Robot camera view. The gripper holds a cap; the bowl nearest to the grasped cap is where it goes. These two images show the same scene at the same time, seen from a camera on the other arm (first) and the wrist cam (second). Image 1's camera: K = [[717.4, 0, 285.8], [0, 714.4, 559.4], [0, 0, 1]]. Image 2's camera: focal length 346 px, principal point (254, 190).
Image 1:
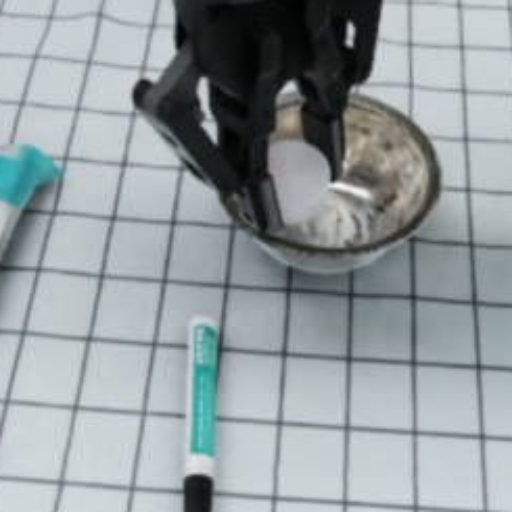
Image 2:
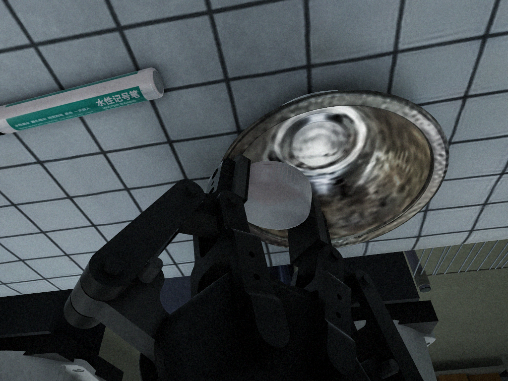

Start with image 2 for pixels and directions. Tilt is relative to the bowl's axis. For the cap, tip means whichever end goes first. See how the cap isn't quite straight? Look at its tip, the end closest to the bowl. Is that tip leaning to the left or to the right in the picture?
Right
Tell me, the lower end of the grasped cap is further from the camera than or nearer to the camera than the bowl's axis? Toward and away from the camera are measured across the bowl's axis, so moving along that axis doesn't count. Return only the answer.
nearer
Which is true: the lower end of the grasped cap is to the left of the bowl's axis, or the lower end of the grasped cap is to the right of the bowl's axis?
left
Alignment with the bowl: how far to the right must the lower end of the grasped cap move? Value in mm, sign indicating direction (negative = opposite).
29.4
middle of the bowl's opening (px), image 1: (328, 169)
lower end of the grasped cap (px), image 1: (291, 191)
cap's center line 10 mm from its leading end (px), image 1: (291, 178)
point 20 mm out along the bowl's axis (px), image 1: (331, 138)
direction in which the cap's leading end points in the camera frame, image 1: [-0.02, 0.16, 0.99]
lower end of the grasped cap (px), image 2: (274, 187)
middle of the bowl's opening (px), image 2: (327, 190)
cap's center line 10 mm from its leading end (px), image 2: (271, 201)
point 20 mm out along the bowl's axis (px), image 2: (333, 217)
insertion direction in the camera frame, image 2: [-0.03, -0.74, 0.67]
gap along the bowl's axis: 10.0 mm
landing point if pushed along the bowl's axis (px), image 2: (272, 174)
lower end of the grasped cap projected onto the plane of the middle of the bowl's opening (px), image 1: (290, 205)
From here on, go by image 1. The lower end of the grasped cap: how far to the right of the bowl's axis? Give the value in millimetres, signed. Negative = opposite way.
-20.0
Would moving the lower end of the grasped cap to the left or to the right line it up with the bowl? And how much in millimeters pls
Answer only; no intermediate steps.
right, 20.0 mm
